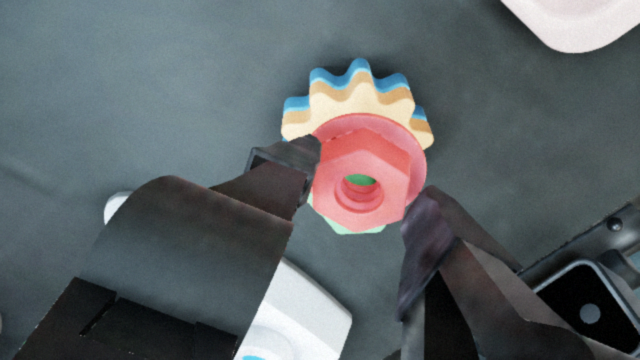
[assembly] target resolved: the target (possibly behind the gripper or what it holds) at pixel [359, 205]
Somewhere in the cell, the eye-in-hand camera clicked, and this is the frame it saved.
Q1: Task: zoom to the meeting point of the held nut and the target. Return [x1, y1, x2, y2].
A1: [210, 0, 530, 320]
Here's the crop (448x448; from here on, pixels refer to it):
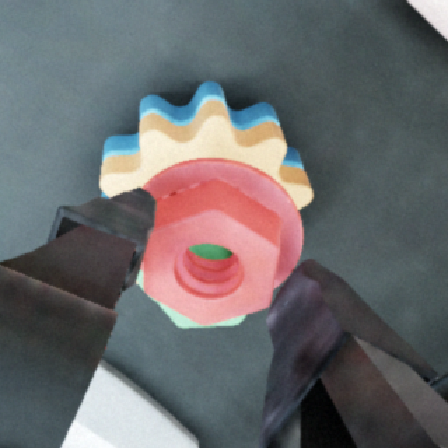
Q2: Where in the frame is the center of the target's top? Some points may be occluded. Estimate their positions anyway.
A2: [208, 288]
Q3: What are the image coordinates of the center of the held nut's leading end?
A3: [214, 233]
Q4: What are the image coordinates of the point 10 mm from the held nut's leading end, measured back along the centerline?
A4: [209, 263]
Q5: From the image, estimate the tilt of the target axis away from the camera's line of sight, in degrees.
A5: 39
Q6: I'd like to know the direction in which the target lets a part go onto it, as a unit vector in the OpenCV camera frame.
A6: [-0.01, -0.59, 0.81]
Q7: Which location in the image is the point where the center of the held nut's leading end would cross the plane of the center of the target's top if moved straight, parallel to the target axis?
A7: [211, 217]
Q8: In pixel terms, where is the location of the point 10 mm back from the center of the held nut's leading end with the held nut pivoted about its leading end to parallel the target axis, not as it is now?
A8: [218, 263]
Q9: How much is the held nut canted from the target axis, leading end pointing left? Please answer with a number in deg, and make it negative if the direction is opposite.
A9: -9
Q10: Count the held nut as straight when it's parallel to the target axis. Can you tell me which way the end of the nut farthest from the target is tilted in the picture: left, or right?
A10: Left
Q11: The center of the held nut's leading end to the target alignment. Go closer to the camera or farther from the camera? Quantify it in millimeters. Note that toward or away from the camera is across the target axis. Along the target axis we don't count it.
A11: 18.4 mm farther
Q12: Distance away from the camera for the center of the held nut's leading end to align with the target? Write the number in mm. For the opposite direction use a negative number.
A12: 18.4
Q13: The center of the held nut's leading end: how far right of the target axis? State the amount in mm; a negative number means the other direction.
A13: 2.5
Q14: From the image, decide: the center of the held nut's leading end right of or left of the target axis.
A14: Right
